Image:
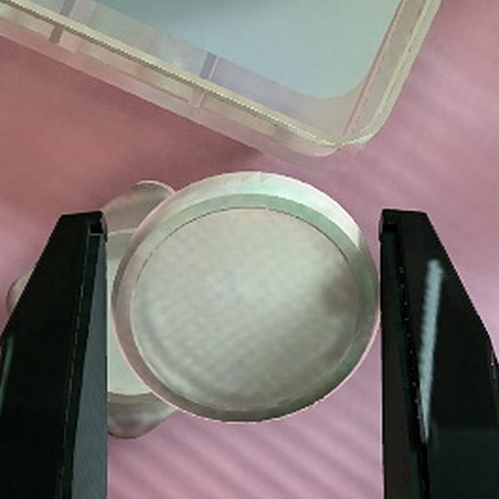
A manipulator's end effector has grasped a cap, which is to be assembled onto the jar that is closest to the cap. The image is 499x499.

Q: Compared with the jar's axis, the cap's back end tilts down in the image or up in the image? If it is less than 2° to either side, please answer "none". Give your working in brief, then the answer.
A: Leading end at [245, 291]
10 mm back along its center line: [245, 324]
If it were straight, that would be at [244, 303]
The difference has a component of 21.9 px down in the image
At about 8.87 px/mm, that's 21.9 / 8.87 = 2.5 mm
Its back end leans asin(2.5 / 10) = 14° that way, so its leading end points up in the image
Final answer: down
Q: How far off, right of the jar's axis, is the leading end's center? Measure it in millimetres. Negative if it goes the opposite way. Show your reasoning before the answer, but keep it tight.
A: Leading end at [245, 291], jar at [132, 317]
Gap along the axis ≈ 22.5 mm
Pushed straight on, it lands at [245, 269]
Its miss has a component of 113.4 px right
Scale that way ≈ 7.08 px/mm
Offset = 113.4 / 7.08 = 16.0 mm
Final answer: +16.0
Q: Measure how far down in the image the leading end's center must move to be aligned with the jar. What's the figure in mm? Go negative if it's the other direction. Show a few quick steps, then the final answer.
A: Leading end at [245, 291], jar at [132, 317]
Gap along the axis ≈ 22.5 mm
Pushed straight on, it lands at [245, 269]
Its miss has a component of 49.0 px up in the image
Scale that way ≈ 7.03 px/mm
Offset = 49.0 / 7.03 = 7.0 mm
Final answer: +7.0
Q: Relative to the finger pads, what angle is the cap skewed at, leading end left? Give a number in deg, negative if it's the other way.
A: 0
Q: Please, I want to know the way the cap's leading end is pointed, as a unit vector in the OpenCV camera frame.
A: [0.07, -0.32, 0.94]
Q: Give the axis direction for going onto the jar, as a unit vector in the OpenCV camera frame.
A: [0.08, -0.08, 0.99]
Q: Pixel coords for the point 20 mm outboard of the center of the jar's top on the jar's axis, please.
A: [115, 342]
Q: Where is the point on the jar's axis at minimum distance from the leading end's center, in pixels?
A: [113, 346]
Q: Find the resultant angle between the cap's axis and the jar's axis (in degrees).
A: 14
